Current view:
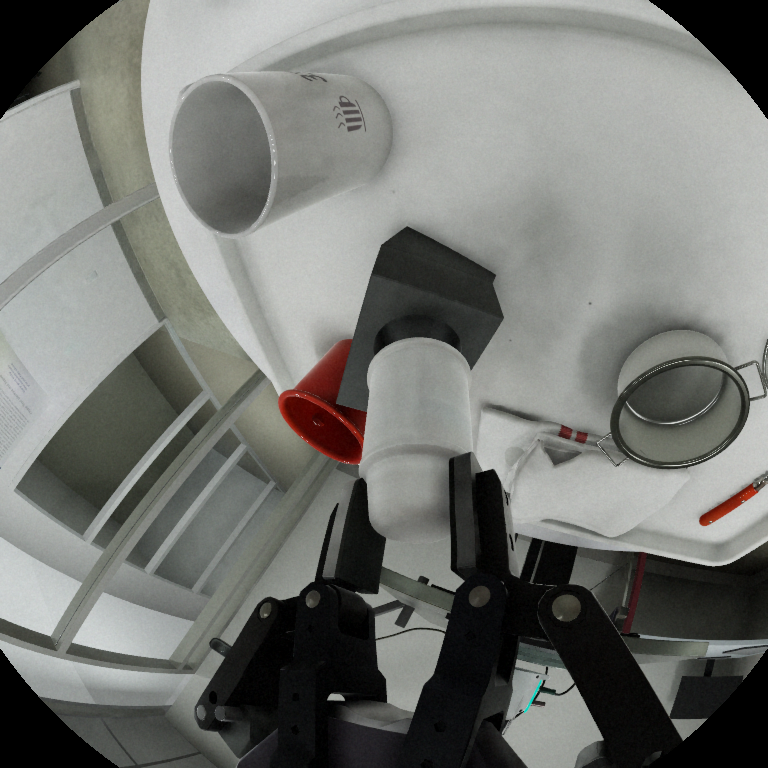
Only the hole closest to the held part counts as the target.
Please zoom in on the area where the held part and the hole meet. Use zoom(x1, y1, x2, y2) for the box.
zoom(250, 180, 670, 600)
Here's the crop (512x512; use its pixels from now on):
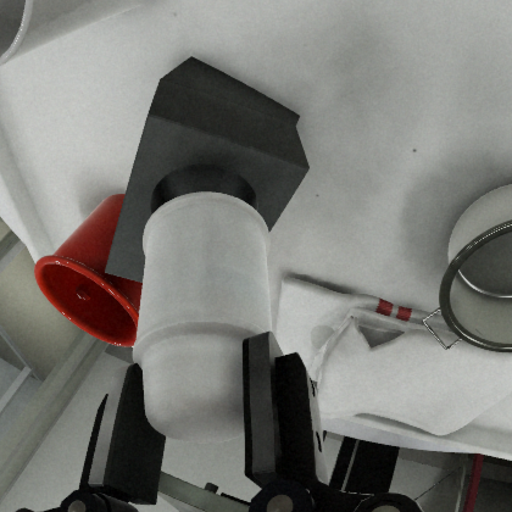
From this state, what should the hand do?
Swing the held part's rear end 3° away from the viewer, pivoting on its leading end. Move the held part 1.6 mm to the left and 10.8 mm away from the viewer. Then slide it straight in.
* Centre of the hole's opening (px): (204, 209)
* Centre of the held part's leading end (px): (206, 243)
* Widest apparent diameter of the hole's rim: 107 px
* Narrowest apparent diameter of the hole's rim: 83 px
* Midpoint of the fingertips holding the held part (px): (203, 364)
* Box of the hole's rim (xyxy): [150, 164, 257, 247]
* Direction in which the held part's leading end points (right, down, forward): [0.09, -0.68, 0.73]
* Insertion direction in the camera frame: [0.11, -0.71, 0.69]
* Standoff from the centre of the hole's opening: 32.2 mm
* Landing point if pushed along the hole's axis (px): (208, 190)
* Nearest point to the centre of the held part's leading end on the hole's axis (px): (200, 263)
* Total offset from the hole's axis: 10.9 mm
